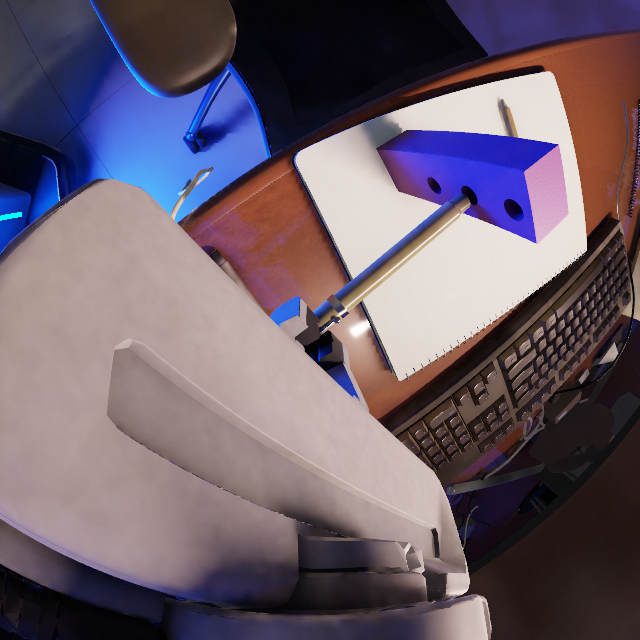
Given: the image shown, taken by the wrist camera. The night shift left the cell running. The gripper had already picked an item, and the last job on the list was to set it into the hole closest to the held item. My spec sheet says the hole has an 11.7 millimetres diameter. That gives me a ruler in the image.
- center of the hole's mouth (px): (469, 195)
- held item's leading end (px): (464, 199)
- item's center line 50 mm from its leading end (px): (397, 256)
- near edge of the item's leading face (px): (468, 197)
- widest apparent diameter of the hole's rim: 23 px
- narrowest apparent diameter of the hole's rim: 11 px
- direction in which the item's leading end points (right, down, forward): [0.76, -0.64, -0.07]
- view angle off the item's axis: 60°
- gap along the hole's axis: 1.4 mm

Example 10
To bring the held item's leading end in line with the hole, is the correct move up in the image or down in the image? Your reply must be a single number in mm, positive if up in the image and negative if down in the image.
+0.3

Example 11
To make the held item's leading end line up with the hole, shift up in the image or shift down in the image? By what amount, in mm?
up, 0.3 mm

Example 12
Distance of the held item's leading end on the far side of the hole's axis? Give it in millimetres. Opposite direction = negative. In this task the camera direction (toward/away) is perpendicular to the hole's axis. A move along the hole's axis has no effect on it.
+4.0

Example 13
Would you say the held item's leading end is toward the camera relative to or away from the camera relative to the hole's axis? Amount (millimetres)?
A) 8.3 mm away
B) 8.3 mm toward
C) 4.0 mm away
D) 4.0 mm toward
C

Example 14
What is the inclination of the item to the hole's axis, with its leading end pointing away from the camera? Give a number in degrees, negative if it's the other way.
-1

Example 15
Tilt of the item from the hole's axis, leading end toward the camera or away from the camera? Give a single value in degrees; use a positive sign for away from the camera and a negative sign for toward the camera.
-1

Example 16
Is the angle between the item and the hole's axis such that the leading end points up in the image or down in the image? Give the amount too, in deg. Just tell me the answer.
up, 3°
